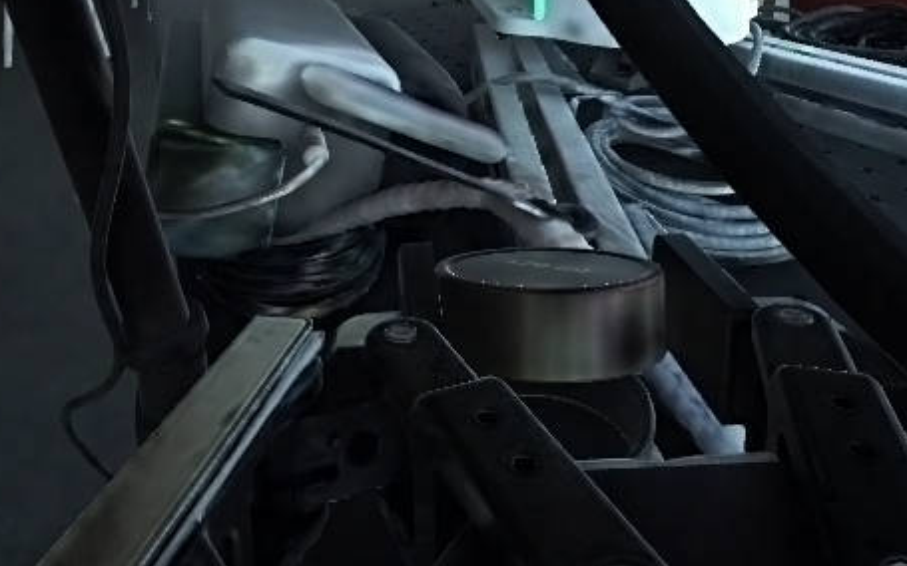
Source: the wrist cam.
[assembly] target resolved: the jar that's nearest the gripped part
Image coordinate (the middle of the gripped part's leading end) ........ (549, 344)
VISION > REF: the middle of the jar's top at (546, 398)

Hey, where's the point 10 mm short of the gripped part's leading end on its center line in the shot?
(547, 296)
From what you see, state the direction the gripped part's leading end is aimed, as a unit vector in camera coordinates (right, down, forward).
[0.02, 1.00, -0.05]
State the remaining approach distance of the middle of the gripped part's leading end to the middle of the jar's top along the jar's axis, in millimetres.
13.9 mm
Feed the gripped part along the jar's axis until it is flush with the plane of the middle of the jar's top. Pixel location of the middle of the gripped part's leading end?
(545, 398)
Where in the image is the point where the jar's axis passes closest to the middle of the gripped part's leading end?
(550, 344)
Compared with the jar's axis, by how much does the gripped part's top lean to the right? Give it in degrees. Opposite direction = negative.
-5
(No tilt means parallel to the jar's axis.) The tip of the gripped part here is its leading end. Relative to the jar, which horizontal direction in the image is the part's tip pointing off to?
Right
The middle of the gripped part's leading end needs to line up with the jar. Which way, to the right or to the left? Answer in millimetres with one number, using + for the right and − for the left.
0.2
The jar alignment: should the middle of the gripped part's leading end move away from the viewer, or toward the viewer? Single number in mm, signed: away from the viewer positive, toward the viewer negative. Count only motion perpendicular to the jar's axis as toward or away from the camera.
0.1
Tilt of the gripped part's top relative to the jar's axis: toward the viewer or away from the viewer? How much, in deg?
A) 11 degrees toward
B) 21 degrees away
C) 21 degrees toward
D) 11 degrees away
B
